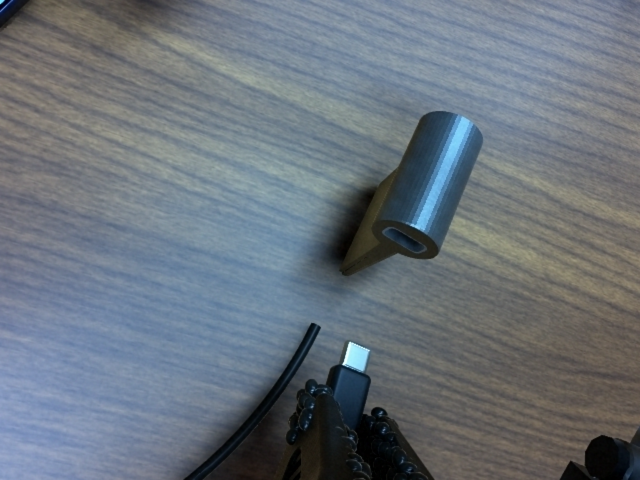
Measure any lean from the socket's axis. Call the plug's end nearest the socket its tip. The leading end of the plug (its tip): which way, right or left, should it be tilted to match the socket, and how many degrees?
Right, 8°

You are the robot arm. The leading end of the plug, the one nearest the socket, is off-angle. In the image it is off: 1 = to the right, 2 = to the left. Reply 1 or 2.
2

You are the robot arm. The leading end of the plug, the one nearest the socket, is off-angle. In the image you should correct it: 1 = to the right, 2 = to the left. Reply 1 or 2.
1

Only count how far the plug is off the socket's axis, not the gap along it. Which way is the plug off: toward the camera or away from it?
Away from the camera, 1.8 mm.

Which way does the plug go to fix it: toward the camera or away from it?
Toward the camera, 1.8 mm.

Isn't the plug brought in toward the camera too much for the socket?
No
